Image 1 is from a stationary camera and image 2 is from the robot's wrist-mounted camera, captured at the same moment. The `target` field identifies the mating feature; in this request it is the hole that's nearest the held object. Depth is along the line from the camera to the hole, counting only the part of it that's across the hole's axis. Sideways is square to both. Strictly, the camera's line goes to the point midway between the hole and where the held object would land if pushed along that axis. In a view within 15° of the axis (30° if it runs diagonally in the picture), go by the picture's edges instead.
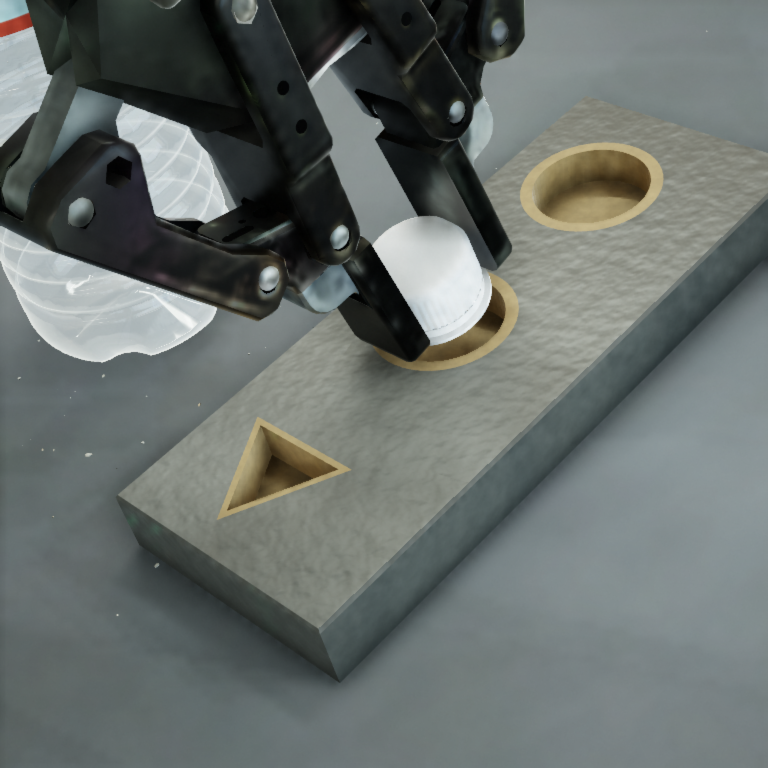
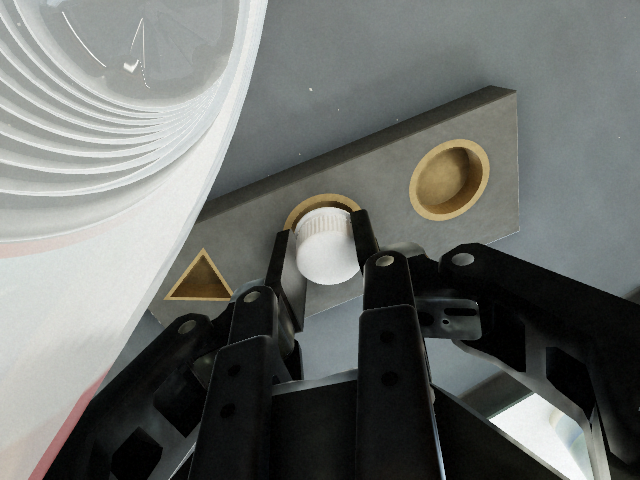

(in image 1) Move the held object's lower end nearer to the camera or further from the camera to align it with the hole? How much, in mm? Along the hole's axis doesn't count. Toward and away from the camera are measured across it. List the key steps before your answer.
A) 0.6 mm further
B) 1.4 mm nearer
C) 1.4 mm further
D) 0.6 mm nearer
Image 1: leading end at (436, 300), hole at (443, 317)
Image 2: leading end at (327, 235), hole at (325, 233)
Let g be the gap along the axis, d the offset away from image 1's camera, and s the offset to the right in image 1
s ≈ -0.6 mm
In image 1 it looks 4.4 mm out along the axis: 0.76 g + 0.65 d = 4.4
In image 2 it looks 1.1 mm out along the axis: 0.52 g - 0.66 d + 0.54 s = 1.1
Solving: g = 4.6 mm, d = 1.4 mm
Answer: B
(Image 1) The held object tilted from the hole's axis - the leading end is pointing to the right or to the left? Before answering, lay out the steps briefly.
Leading end at (436, 300)
10 mm back along its center line: (423, 273)
If it were straight, that would be at (427, 267)
The difference has a component of 5.6 px to the left
At about 4.35 px/mm, that's 5.6 / 4.35 = 1.3 mm
Its rear end leans asin(1.3 / 10) = 7° that way, so its leading end points to the right
Answer: Right
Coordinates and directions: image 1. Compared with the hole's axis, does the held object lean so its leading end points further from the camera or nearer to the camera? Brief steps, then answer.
If it were straight, the held object would be seen about 50° from end-on
It's seen about 42° from end-on
Its rear end leans 50 - 42 = 8° nearer to the camera, so its leading end points further from the camera
Answer: Further
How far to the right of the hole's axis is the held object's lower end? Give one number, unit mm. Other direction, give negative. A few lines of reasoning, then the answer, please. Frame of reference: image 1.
Leading end at (436, 300), hole at (443, 317)
Gap along the axis ≈ 4.5 mm
Pushed straight in, it lands at (439, 314)
Its miss has a component of 2.4 px to the left
Scale that way ≈ 4.24 px/mm
Offset = 2.4 / 4.24 = 0.6 mm
Answer: -0.6
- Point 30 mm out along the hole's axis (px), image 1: (417, 218)
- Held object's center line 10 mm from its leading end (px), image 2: (328, 250)
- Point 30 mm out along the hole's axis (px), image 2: (343, 274)
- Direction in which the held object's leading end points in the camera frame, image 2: [-0.03, -0.59, 0.81]
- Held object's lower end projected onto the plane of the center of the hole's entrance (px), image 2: (325, 230)
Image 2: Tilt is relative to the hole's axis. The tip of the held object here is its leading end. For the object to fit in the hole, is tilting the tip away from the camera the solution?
Yes
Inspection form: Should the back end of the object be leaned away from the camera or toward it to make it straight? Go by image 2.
The back end should be leaned 2° toward the camera.
